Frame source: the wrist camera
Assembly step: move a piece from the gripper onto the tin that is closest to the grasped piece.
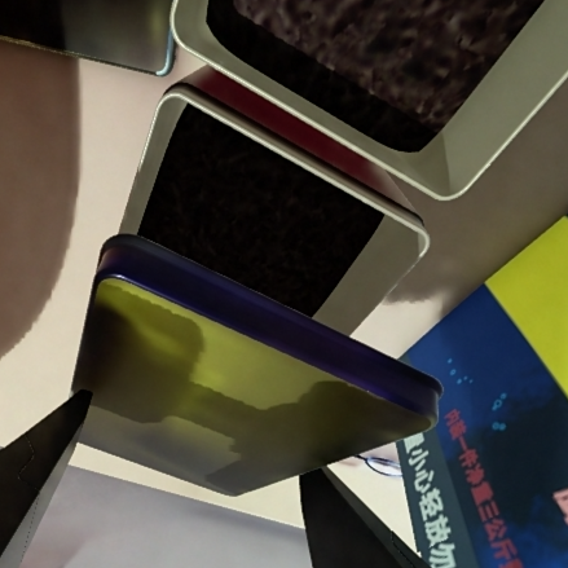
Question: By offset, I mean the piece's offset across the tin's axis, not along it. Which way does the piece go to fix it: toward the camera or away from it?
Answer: Toward the camera, 18.7 mm.
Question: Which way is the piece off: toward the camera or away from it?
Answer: Away from the camera, 18.7 mm.
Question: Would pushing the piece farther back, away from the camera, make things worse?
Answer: Yes
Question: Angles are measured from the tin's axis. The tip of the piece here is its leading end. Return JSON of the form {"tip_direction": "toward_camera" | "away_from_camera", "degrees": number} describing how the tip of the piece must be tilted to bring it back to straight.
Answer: {"tip_direction": "away_from_camera", "degrees": 18}
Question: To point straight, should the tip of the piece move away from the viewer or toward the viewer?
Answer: away
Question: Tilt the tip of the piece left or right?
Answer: Left
